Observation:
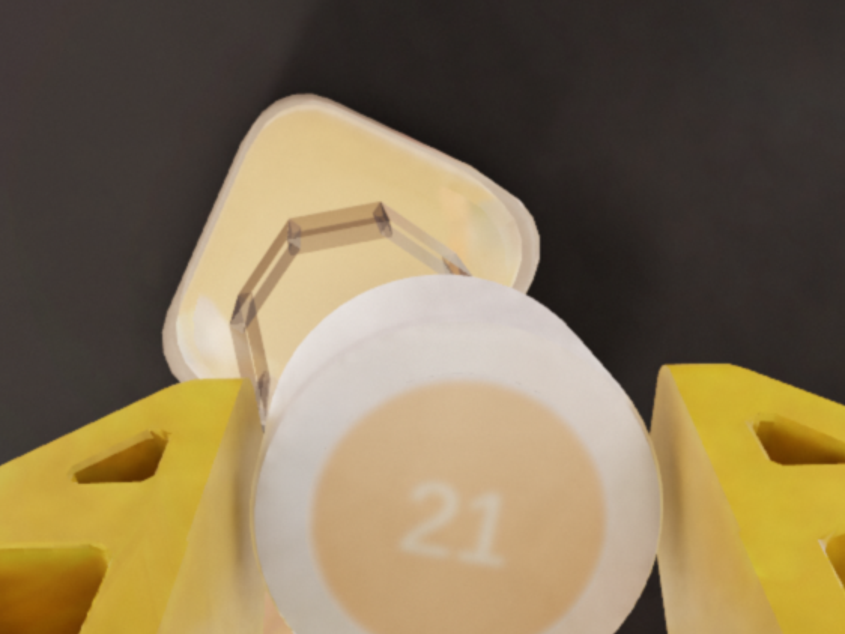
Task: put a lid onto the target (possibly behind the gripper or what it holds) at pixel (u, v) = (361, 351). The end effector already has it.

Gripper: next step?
Move the lid 6.0 mm left and 5.9 mm up in the image. Then guide it straight on.
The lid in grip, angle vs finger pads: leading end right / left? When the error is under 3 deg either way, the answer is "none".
Left
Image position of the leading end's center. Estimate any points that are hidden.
x=440, y=446
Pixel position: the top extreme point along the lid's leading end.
x=441, y=273
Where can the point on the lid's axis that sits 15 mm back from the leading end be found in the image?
x=454, y=504
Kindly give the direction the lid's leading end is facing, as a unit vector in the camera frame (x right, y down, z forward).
[-0.03, -0.23, 0.97]
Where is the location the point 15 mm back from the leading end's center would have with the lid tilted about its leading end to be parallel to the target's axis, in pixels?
x=461, y=508
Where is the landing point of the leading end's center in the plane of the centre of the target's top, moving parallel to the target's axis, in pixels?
x=430, y=415
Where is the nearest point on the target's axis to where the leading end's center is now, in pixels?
x=366, y=376
